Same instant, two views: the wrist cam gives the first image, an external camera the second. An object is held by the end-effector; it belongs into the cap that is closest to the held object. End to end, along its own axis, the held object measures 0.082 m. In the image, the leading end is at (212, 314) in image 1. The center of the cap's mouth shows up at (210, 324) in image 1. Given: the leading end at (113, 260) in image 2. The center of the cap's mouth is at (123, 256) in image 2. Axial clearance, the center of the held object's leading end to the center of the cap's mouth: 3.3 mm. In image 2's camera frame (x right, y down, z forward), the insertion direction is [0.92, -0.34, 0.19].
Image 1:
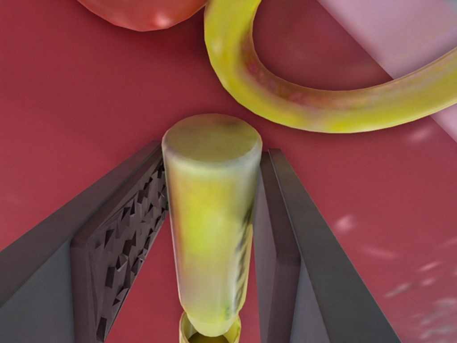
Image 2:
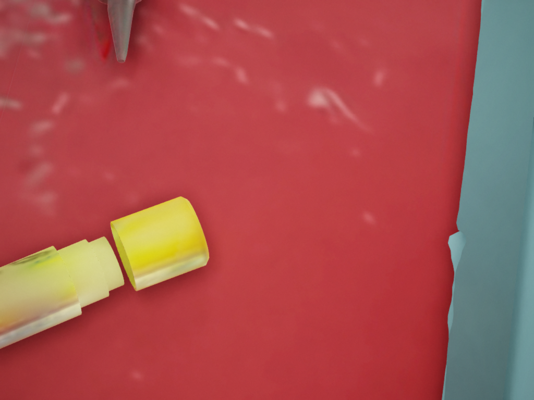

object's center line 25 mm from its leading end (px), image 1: (212, 276)
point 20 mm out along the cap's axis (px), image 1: (213, 295)
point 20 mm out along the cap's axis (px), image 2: (65, 277)
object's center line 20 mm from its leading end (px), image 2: (56, 284)
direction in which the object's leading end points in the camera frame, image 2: [0.90, -0.37, 0.23]
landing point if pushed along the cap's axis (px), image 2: (123, 257)
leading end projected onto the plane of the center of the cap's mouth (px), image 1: (212, 319)

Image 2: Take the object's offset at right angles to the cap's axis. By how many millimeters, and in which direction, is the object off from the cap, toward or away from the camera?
2 mm away from the camera

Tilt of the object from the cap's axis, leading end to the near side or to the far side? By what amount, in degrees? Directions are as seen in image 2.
far side, 2 degrees

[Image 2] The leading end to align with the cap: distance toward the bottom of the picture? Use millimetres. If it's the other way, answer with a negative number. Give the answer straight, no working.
0

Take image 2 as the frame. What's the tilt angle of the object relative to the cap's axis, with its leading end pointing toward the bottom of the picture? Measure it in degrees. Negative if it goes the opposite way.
-2

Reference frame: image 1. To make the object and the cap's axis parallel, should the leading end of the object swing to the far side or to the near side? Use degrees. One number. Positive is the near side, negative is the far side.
1

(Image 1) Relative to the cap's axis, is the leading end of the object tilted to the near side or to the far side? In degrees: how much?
far side, 1 degree
